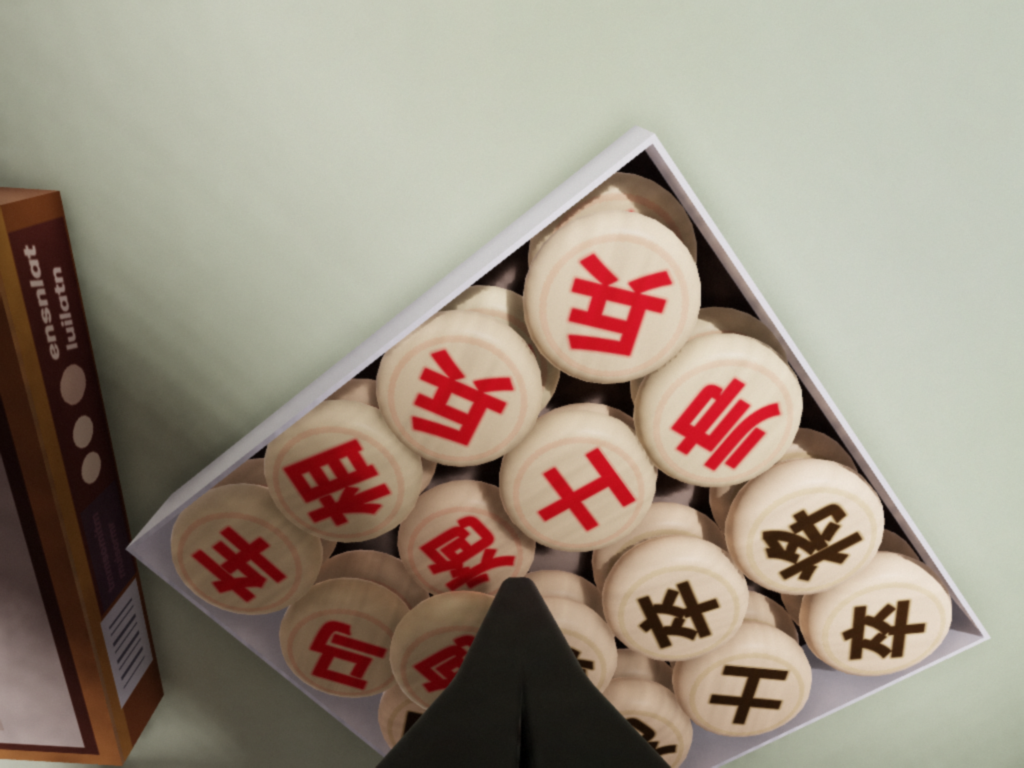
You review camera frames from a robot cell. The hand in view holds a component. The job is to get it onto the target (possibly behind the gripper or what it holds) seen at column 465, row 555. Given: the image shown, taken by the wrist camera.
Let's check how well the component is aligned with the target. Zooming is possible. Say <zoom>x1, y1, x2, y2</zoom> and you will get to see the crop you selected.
<zoom>330, 410, 680, 760</zoom>
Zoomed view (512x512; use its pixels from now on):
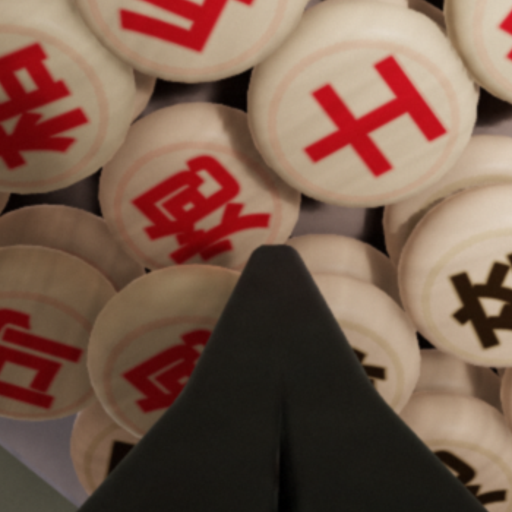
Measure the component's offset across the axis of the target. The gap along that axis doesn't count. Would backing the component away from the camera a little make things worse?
Yes
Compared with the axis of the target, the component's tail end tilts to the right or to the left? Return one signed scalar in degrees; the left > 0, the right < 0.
0
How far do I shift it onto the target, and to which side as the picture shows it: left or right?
2.0 mm to the left
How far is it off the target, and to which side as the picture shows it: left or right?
2.0 mm to the right
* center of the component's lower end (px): (199, 334)
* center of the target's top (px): (197, 213)
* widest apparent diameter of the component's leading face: 199 px
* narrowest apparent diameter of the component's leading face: 148 px
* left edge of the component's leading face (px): (100, 324)
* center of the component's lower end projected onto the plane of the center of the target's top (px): (204, 286)
